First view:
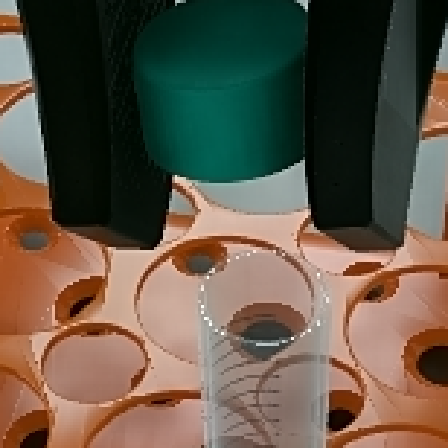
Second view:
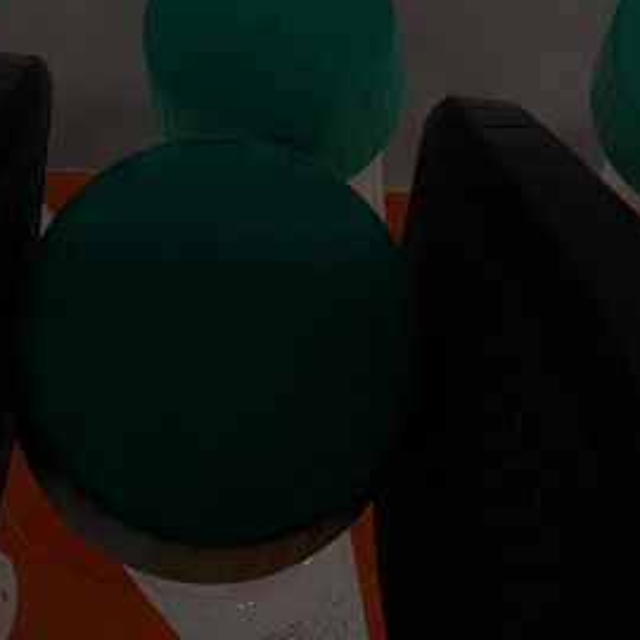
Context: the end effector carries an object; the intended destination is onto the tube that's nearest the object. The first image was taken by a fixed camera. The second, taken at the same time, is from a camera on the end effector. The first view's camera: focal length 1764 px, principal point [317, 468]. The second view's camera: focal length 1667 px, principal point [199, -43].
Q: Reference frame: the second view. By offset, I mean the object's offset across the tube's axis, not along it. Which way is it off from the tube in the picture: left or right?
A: Right

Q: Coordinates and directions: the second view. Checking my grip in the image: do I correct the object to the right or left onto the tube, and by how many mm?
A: Left, 2.5 mm

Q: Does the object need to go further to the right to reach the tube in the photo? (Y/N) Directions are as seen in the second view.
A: N

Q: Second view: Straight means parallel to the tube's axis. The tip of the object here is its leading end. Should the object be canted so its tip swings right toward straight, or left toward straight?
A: Right

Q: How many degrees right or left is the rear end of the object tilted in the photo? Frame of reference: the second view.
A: 9° right.

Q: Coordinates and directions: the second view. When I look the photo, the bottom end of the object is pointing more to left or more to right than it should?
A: left

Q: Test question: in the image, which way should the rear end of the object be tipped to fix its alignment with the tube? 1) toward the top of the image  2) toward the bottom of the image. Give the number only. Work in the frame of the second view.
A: 1

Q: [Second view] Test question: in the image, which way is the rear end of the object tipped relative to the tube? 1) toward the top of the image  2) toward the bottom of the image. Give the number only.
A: 2
